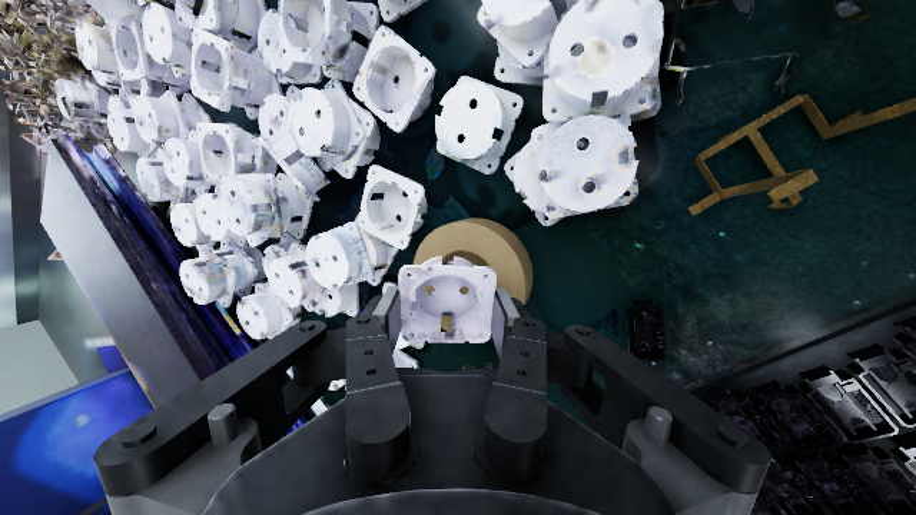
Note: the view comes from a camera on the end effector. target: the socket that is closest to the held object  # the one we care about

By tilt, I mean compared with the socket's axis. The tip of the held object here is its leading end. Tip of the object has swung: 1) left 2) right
1
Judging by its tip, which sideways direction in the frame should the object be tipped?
Right
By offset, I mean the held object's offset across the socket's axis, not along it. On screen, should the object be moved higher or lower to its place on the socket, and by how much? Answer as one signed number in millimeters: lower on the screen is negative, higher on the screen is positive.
-4 mm
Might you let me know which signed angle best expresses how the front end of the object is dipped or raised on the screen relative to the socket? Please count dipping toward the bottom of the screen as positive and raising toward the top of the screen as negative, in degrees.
-10°
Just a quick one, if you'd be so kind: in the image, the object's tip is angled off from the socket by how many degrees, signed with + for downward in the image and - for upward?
-10°
